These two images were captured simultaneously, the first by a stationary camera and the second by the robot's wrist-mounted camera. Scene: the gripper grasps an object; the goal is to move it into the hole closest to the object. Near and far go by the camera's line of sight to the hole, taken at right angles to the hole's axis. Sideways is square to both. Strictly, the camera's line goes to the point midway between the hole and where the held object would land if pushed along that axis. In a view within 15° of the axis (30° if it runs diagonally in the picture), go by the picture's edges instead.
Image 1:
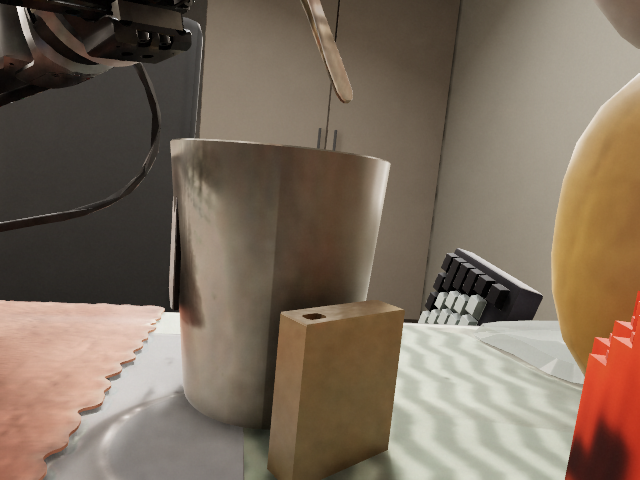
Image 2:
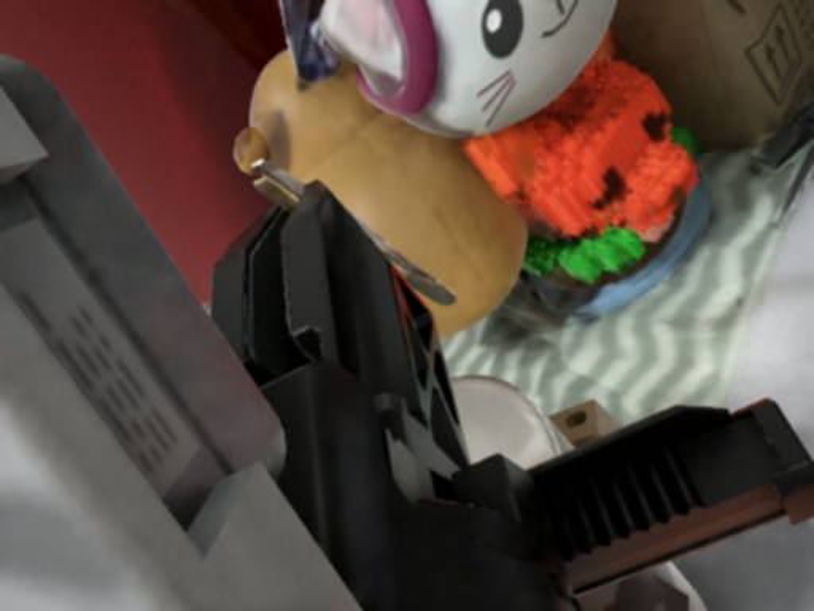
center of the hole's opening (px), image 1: [314, 316]
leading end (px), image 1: [347, 101]
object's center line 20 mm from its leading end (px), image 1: [324, 40]
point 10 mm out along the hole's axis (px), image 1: [317, 285]
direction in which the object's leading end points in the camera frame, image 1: [0.33, 0.94, -0.11]
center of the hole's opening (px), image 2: [576, 419]
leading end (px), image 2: [451, 301]
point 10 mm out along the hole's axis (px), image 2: [560, 404]
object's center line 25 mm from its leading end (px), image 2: [413, 275]
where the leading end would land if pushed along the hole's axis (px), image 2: [569, 414]
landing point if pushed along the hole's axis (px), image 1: [325, 318]

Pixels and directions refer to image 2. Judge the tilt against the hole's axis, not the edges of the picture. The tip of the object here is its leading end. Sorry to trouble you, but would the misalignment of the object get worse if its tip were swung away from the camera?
Yes

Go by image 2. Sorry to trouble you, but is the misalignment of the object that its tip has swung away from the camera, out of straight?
Yes

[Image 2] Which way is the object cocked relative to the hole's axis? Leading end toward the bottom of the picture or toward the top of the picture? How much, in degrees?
5° up

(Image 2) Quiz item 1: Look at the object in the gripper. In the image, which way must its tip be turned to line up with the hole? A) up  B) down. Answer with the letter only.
B

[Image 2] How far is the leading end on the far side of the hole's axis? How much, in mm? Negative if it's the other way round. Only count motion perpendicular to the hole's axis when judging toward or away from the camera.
3.8

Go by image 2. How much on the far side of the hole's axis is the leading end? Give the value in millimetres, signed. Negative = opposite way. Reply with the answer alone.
3.8

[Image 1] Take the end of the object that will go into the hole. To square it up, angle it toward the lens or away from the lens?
Away from the lens

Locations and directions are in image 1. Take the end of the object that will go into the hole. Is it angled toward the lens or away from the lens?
Toward the lens
